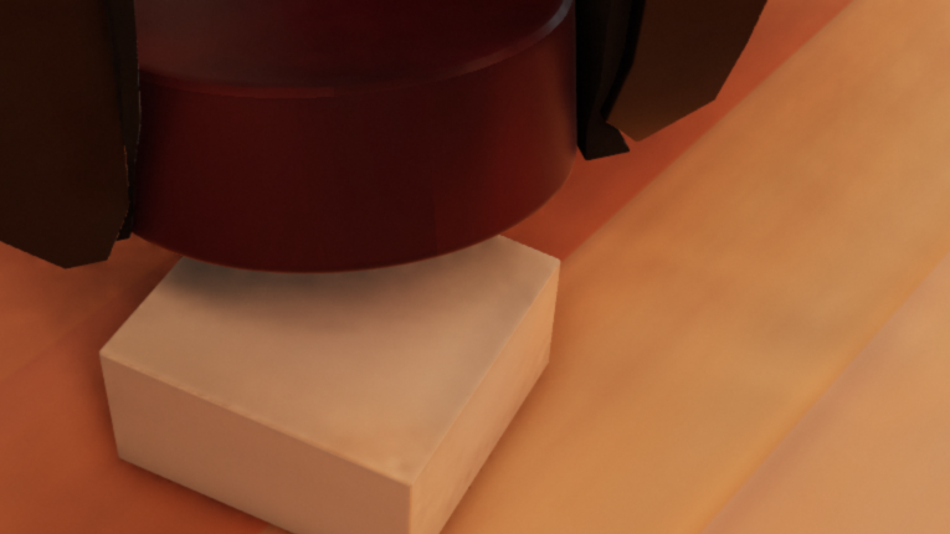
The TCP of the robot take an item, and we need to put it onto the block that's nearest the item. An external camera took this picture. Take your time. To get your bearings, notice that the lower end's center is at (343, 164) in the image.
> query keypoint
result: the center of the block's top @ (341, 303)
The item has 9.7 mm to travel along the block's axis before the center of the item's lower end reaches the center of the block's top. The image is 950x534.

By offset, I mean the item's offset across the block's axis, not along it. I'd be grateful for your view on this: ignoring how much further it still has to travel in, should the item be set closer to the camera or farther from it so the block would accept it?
closer
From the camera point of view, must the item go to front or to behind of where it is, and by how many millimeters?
To front, 7.4 mm
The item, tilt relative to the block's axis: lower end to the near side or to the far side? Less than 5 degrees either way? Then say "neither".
Near side
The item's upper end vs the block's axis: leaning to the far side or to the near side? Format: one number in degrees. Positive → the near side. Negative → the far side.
-18
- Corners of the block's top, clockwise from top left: (279, 141), (565, 258), (411, 488), (93, 352)
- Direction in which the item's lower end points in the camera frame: [-0.03, 0.82, 0.58]
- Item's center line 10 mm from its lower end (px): (329, 54)
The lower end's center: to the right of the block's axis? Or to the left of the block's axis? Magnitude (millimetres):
0.4 mm right
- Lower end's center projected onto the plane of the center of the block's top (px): (344, 241)
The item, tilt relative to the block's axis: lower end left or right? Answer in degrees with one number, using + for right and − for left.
5
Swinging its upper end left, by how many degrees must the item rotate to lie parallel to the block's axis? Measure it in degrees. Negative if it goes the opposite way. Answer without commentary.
-5
